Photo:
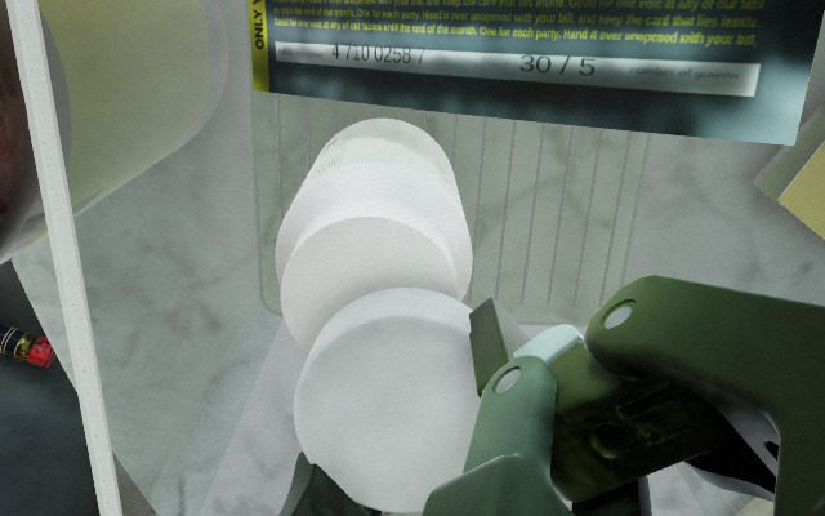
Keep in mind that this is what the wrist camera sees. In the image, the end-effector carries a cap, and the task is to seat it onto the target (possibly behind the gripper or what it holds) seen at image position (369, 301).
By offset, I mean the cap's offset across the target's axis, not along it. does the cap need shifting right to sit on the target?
no
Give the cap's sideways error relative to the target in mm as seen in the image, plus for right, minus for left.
+9.7 mm
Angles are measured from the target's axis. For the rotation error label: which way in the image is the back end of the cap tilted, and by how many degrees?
Left, 2°
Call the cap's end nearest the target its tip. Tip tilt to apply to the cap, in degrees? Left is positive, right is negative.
+2°
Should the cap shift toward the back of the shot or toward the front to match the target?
Toward the front
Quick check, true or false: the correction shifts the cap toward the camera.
True
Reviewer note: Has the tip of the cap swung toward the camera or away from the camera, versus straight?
The tip has swung 6° away from the camera.
